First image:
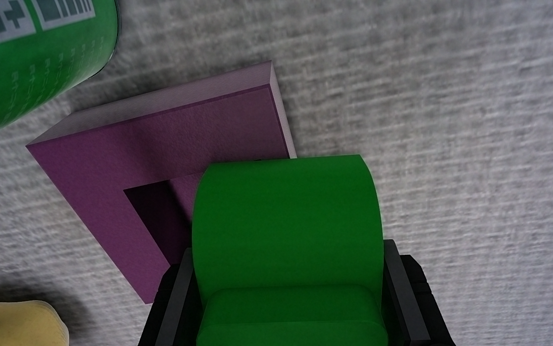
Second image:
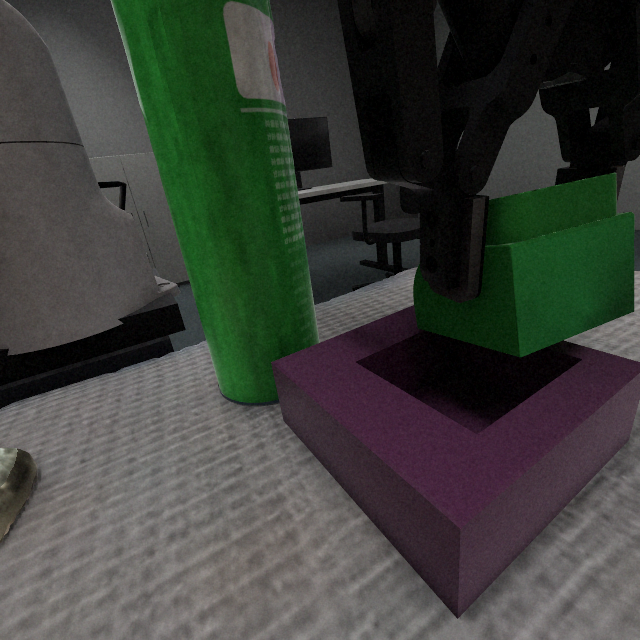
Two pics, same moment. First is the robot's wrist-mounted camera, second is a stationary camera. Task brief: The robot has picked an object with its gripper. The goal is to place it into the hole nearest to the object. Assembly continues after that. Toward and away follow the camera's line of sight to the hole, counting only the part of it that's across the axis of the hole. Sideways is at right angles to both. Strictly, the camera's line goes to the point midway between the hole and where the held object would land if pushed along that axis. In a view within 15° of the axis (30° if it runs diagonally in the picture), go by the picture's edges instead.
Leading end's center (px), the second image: (513, 320)
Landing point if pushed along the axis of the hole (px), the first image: (288, 212)

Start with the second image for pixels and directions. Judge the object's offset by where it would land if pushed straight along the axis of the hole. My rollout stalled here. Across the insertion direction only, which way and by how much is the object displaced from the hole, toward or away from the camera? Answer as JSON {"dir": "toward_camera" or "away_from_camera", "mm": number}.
{"dir": "away_from_camera", "mm": 29.5}

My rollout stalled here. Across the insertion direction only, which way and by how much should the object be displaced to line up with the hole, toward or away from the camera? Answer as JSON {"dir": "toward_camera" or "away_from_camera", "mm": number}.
{"dir": "toward_camera", "mm": 29.5}
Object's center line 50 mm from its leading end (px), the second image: (503, 205)
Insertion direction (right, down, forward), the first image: [0.01, -0.54, 0.84]
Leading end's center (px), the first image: (288, 221)
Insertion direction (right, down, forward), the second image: [0.13, 0.91, 0.38]
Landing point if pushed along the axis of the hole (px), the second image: (512, 332)
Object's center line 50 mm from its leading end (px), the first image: (288, 310)

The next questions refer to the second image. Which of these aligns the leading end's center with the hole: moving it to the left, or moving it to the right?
Left

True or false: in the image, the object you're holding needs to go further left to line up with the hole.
True
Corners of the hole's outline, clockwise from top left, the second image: (355, 362), (451, 318), (582, 359), (477, 434)
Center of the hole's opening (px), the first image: (214, 227)

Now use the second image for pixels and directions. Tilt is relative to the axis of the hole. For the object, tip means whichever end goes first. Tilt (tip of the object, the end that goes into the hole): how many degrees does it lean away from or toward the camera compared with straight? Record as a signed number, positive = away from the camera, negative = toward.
-6°

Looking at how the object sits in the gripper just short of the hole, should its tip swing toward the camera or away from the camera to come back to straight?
Its tip should swing 6° away from the camera.
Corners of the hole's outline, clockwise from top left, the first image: (122, 189), (261, 159), (294, 259), (179, 279)
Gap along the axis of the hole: 0.0058 m

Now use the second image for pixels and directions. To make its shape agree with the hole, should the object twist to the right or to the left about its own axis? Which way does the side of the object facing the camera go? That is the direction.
Right
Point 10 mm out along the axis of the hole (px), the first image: (210, 242)
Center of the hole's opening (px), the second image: (460, 360)

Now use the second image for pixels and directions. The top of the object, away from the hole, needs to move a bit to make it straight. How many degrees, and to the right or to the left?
8° to the right

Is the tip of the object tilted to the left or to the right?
The tip is tilted to the right.

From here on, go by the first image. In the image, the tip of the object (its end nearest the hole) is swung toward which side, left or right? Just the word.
right
